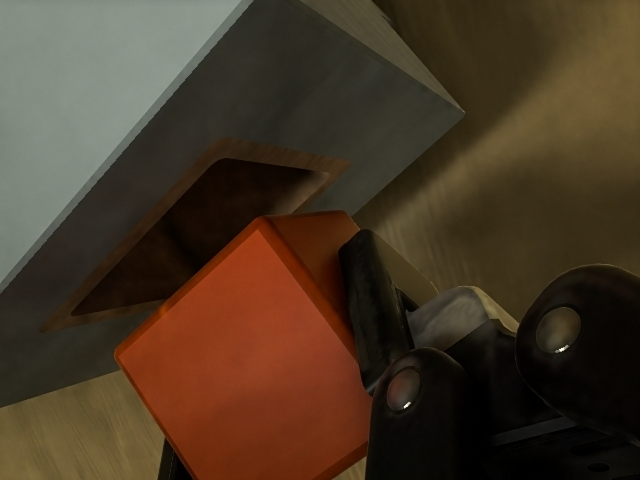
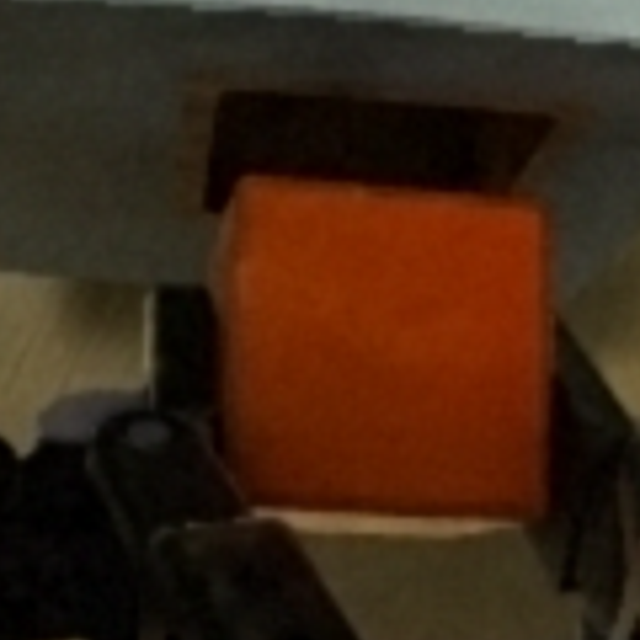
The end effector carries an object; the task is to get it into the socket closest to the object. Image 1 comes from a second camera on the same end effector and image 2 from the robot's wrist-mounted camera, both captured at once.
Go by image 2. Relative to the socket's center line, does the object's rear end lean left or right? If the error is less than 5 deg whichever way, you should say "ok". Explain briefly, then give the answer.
Leading end at (366, 227)
30 mm back along its center line: (357, 452)
If it were straight, that would be at (362, 450)
The difference has a component of 5.1 px left
At about 7.81 px/mm, that's 5.1 / 7.81 = 0.7 mm
Its rear end leans asin(0.7 / 30) = 1° that way, so its leading end points right
=> ok

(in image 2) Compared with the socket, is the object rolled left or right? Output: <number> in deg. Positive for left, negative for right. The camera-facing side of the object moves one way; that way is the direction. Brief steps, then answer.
Across its leading end, its midline runs from (221, 214) to (505, 239)
Matched to the socket, that would run from (221, 215) to (507, 237)
So it's rolled about 2° right
=> -2

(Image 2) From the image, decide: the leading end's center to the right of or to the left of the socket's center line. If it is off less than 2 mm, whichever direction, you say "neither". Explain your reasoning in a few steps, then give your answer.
Leading end at (366, 227), socket at (365, 169)
Gap along the axis ≈ 8.3 mm
Pushed straight in, it lands at (366, 169)
Its miss has a component of 1.6 px right
Scale that way ≈ 7.34 px/mm
Offset = 1.6 / 7.34 = 0.2 mm
=> neither

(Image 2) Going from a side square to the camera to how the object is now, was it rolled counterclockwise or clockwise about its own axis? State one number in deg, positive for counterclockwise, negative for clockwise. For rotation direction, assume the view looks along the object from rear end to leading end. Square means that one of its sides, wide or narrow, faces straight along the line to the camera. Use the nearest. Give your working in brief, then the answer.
Across its leading end, its midline runs from (221, 214) to (505, 239)
Square to the camera, that would run from (221, 222) to (511, 231)
So it's rolled about 12° clockwise
=> -12

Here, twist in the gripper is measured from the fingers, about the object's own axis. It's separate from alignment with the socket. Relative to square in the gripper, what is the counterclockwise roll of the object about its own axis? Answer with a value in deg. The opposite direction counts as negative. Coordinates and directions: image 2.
0

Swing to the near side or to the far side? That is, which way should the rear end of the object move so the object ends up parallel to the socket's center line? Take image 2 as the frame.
Near side

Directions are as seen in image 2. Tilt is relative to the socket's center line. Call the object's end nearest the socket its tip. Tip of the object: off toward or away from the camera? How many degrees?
Toward, 4°
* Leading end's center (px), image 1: (236, 271)
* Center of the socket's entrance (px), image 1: (213, 238)
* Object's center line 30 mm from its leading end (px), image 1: (329, 400)
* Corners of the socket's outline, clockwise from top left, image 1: (218, 156), (334, 173), (209, 290), (65, 317)
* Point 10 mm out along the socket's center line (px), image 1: (240, 279)
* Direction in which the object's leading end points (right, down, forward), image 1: [-0.59, -0.78, 0.18]
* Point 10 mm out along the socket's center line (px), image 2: (364, 238)
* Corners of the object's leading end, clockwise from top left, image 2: (238, 167), (554, 196), (465, 273), (207, 251)
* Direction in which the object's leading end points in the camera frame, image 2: [0.09, -0.96, 0.28]
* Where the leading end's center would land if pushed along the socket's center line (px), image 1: (213, 237)

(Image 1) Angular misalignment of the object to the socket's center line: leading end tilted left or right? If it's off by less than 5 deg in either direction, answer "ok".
ok
